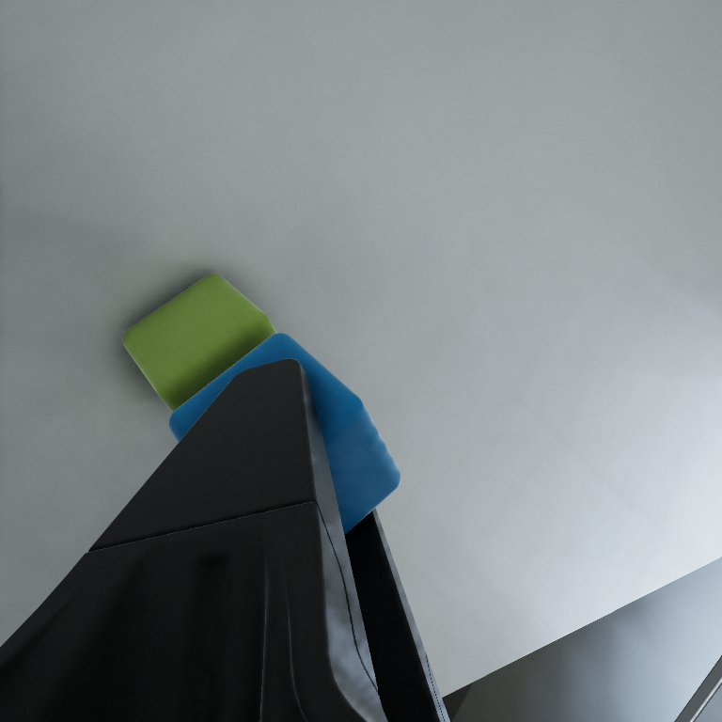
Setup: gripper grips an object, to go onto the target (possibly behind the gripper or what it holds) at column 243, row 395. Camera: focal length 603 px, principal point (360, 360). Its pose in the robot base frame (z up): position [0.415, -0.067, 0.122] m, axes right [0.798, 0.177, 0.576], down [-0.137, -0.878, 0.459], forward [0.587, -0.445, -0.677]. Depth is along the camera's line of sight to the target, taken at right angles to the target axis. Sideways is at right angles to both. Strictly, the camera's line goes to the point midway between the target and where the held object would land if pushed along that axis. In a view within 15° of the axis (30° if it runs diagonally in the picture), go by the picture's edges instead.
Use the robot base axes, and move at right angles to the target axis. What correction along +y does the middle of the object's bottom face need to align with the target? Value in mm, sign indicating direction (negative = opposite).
-4
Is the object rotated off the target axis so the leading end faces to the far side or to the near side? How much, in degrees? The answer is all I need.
1° to the near side
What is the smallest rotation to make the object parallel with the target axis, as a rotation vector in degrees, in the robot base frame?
[-1, 0, 0]
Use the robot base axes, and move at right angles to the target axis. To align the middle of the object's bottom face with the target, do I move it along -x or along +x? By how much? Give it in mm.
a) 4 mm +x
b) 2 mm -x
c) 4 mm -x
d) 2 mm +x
a
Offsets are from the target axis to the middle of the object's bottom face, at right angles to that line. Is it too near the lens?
Yes
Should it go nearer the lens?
No
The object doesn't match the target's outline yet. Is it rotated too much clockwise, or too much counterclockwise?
It's rotated too much counterclockwise.
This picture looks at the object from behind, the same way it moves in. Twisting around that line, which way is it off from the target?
Counterclockwise.
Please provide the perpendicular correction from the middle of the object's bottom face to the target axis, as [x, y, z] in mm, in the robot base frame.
[3.9, -3.9, 0.0]
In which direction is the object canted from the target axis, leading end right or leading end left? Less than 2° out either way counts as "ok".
ok
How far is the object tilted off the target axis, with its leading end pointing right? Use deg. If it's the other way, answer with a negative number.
0
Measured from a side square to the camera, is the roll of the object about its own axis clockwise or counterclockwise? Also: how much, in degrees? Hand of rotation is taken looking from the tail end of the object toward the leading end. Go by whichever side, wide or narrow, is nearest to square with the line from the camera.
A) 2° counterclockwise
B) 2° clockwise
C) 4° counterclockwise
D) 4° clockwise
B
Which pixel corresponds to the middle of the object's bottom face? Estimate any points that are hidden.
(253, 410)
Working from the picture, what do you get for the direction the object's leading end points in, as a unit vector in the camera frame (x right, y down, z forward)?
[-0.57, -0.47, 0.67]
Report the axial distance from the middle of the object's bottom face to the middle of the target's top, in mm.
11
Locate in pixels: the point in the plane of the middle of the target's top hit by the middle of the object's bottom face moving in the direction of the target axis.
(228, 381)
